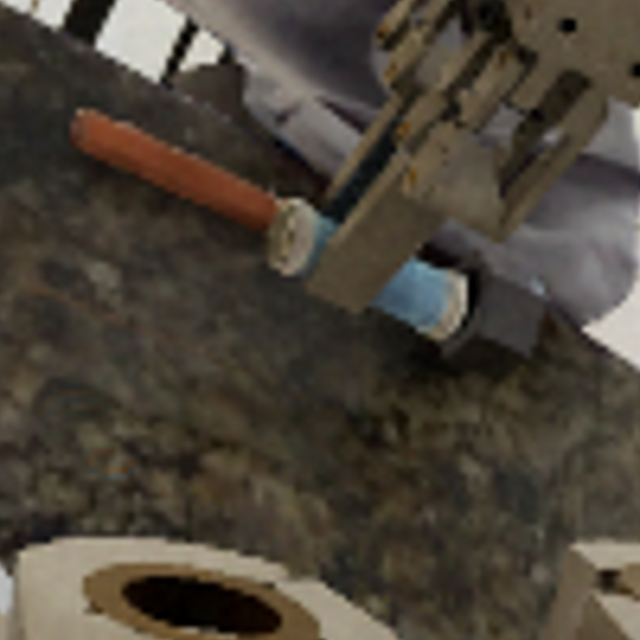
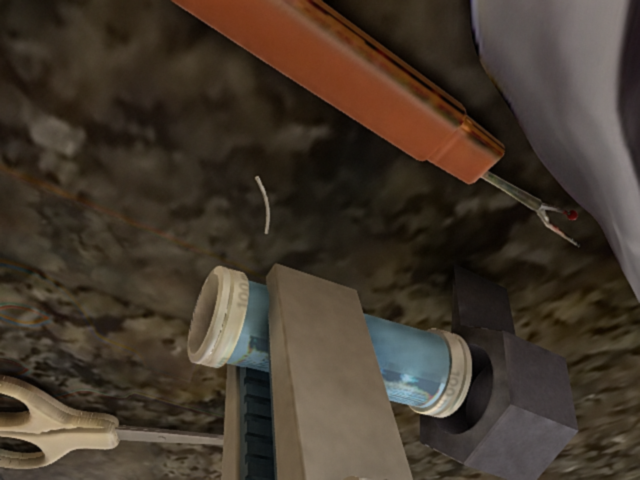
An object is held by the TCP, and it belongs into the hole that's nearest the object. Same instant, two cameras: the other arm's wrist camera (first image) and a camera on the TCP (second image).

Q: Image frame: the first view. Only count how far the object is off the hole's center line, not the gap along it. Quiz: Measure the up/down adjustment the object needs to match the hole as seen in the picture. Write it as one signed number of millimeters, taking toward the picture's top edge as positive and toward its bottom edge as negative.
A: +3.3 mm
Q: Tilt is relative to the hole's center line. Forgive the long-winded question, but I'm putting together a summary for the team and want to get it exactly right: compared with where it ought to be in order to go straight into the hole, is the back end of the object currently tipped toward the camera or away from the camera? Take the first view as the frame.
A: Toward
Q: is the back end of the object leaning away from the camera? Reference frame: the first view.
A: no
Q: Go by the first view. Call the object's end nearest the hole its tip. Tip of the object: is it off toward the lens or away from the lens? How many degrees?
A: Away from the lens, 5.9°
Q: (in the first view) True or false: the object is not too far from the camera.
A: False
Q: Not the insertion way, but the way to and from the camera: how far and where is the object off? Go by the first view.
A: 1.4 mm too far from the camera
